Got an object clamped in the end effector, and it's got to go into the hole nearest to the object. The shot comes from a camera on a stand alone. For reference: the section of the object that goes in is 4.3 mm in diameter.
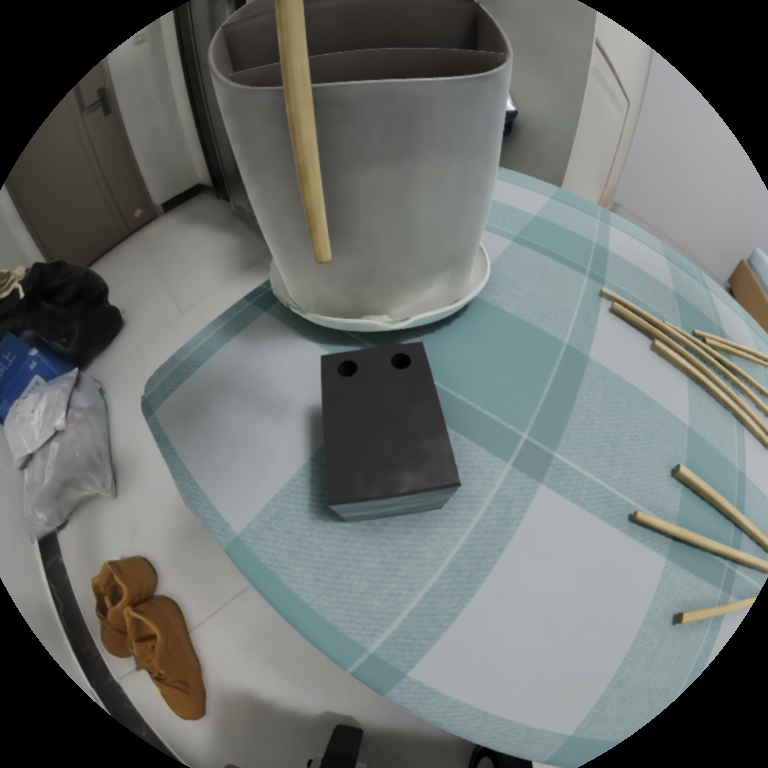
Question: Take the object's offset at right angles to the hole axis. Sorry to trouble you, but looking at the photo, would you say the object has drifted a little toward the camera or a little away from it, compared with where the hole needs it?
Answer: away

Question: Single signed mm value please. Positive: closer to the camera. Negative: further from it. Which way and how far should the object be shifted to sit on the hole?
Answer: 1.6

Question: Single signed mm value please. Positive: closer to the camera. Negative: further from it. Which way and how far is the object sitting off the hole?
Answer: -1.6

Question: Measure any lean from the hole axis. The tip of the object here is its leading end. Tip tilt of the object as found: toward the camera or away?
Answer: As found, the tip is tilted 12° toward the camera.

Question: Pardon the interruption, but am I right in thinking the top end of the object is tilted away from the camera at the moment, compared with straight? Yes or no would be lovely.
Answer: Yes
